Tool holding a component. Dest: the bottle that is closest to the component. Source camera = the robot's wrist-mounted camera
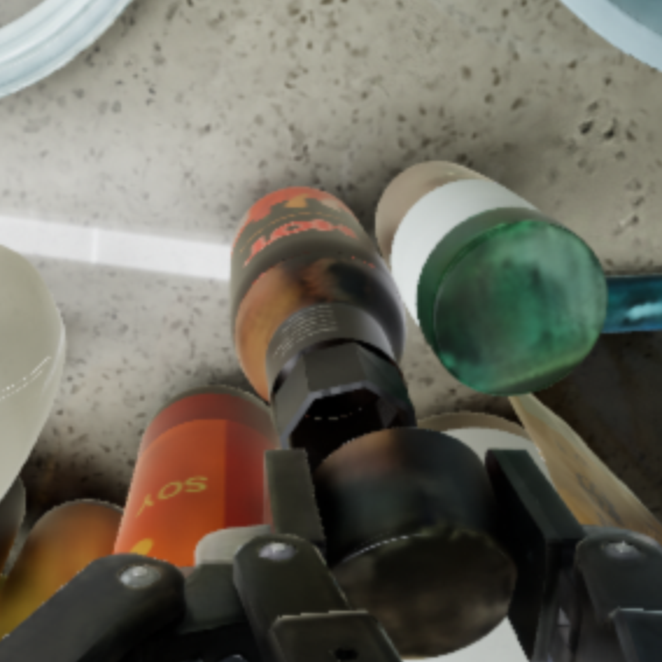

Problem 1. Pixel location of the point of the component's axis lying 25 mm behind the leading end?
(417, 603)
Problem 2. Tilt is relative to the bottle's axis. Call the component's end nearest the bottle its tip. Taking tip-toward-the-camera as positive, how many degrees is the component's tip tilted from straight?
15 degrees
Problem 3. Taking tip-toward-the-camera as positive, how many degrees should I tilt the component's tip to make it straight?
-15 degrees
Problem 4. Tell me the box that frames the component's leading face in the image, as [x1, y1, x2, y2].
[304, 426, 489, 559]
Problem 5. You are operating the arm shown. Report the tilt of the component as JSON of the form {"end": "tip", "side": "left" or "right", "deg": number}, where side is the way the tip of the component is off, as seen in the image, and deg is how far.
{"end": "tip", "side": "right", "deg": 4}
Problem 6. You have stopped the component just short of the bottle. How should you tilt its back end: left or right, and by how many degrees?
Right, 4°
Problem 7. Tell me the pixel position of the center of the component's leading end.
(395, 497)
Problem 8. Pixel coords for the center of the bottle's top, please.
(351, 446)
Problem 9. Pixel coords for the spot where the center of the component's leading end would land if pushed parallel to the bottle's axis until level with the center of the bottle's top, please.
(385, 464)
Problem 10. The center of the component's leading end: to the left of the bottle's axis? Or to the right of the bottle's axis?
right
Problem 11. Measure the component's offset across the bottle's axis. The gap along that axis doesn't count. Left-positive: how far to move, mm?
5.3 mm
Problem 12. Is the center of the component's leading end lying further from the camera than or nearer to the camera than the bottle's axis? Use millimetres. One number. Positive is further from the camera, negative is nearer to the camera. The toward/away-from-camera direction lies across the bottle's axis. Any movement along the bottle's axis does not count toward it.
+5.8
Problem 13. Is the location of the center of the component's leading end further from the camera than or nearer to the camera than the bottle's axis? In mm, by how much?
further, 5.8 mm
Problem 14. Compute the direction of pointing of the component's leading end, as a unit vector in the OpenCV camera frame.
[-0.01, -0.66, 0.75]
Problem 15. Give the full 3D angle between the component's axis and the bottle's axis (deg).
15 degrees
